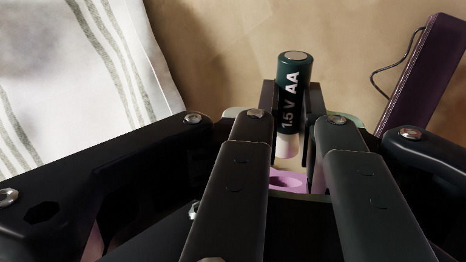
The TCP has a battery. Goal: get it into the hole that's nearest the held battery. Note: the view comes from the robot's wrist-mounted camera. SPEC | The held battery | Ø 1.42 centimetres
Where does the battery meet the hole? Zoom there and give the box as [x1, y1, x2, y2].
[190, 50, 370, 230]
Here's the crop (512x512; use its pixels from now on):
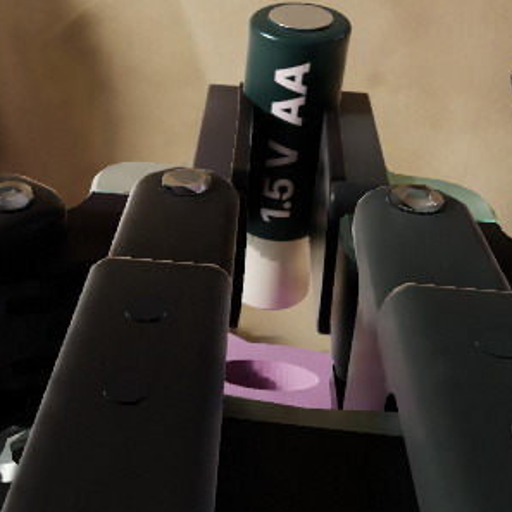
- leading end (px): [266, 290]
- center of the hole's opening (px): [263, 374]
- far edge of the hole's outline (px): [264, 360]
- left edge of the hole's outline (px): [210, 369]
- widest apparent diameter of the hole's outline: 108 px
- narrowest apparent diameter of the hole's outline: 30 px
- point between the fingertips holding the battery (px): [281, 151]
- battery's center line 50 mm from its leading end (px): [300, 18]
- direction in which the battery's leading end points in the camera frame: [0.01, 0.80, 0.59]
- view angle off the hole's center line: 74.1 deg
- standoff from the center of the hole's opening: 16 mm
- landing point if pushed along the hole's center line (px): [260, 381]
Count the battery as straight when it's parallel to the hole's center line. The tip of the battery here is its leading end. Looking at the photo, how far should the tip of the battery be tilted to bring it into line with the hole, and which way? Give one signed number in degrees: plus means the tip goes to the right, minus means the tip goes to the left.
2.6°
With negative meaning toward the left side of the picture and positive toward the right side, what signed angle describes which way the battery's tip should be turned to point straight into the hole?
+2.6°
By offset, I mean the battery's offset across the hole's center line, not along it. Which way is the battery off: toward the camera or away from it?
Toward the camera, 5 mm.
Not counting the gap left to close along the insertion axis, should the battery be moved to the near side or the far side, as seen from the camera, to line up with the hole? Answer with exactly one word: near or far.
far
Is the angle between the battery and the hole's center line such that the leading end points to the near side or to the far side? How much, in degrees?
far side, 29.8 deg
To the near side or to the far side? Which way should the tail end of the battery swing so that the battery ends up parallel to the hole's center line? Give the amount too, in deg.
far side, 29.8 deg
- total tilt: 29.9 deg
